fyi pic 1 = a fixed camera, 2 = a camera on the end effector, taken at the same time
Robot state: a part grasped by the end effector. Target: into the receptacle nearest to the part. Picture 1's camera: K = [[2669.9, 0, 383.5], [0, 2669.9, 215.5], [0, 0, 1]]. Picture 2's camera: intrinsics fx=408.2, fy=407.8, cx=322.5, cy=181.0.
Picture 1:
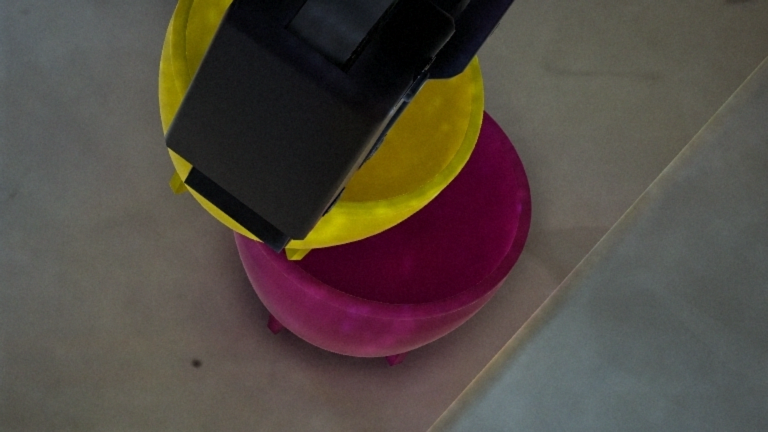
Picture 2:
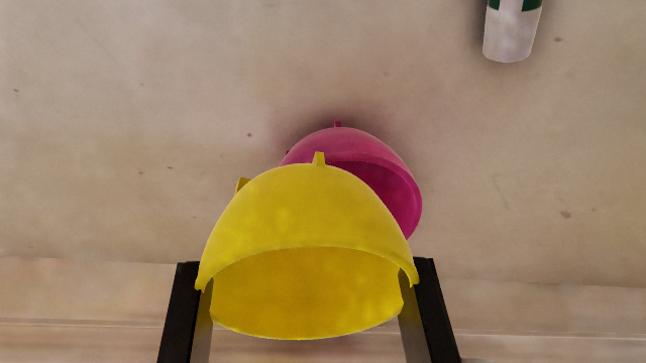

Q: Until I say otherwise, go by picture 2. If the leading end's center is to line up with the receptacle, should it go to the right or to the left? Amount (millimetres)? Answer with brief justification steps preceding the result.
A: Leading end at [304, 199], receptacle at [344, 219]
Gap along the axis ≈ 9.9 mm
Pushed straight in, it lands at [303, 179]
Its miss has a component of 35.9 px to the left
Scale that way ≈ 2.81 px/mm
Offset = 35.9 / 2.81 = 12.8 mm
=> 12.8 mm right

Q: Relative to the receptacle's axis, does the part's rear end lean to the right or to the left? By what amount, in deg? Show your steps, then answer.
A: Leading end at [304, 199]
30 mm back along its center line: [307, 285]
If it were straight, that would be at [308, 275]
The difference has a component of 2.9 px to the left
At about 3.73 px/mm, that's 2.9 / 3.73 = 0.8 mm
Its rear end leans asin(0.8 / 30) = 2° that way, so its leading end points to the right
=> 2 degrees left

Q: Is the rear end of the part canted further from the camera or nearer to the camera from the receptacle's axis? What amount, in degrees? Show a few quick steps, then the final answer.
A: If it were straight, the part would be seen about 42° from end-on
It's seen about 52° from end-on
Its rear end leans 52 - 42 = 10° further from the camera, so its leading end points nearer to the camera
=> 10 degrees further

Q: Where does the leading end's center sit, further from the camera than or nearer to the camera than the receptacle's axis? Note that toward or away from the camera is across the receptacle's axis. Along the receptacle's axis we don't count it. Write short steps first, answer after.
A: Picture 2: leading end at [304, 199], receptacle at [344, 219]
Picture 1: leading end at [270, 155], receptacle at [385, 183]
Let g be the gap along the axis, d the offset away from picture 2's camera, and s the offset to the right in picture 2
s ≈ -12.8 mm
In picture 2 it looks -8.3 mm out along the axis: 0.71 g + 0.7 d + 0.04 s = -8.3
In picture 1 it looks -22.2 mm across the axis (right is positive): 1.0 d + 0.08 s = -22.2
Solving: g = 9.9 mm, d = -21.2 mm
=> Nearer
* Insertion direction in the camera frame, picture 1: [-0.22, 0.54, 0.81]
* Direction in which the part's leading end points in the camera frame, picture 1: [-0.36, 0.45, 0.82]
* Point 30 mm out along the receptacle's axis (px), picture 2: [354, 286]
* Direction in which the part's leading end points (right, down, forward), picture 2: [-0.06, -0.76, 0.65]
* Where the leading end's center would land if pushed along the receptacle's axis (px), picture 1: [260, 184]

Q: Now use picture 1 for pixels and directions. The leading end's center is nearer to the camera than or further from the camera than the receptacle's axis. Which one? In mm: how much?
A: 10.3 mm nearer

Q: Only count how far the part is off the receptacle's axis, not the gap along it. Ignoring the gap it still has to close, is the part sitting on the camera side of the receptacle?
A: Yes
